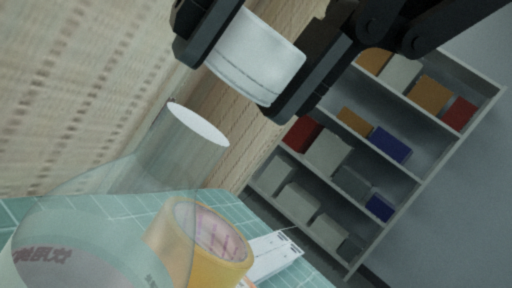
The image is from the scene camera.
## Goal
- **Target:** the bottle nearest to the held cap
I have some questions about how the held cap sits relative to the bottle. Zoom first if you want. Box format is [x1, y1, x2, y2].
[120, 0, 340, 220]
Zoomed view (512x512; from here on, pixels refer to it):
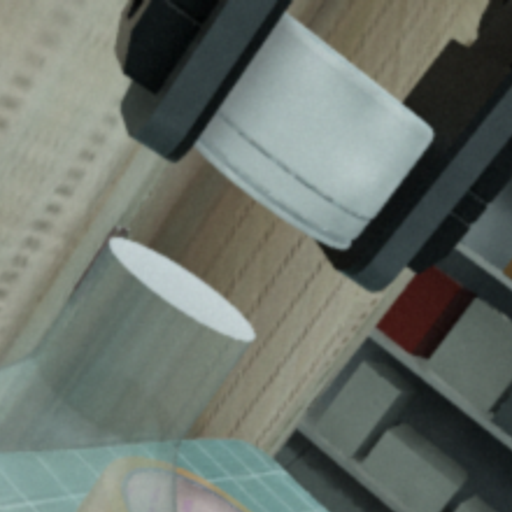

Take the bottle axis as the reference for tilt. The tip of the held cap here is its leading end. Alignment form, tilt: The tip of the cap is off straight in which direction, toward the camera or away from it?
The tip is off straight by 4° away from the camera.

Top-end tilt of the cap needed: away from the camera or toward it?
The top end needs tilting 4° away from the camera.
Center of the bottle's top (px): (183, 288)
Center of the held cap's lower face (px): (264, 184)
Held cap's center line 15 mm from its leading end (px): (326, 100)
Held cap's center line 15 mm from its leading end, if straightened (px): (323, 98)
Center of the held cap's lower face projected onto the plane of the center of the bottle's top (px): (188, 293)
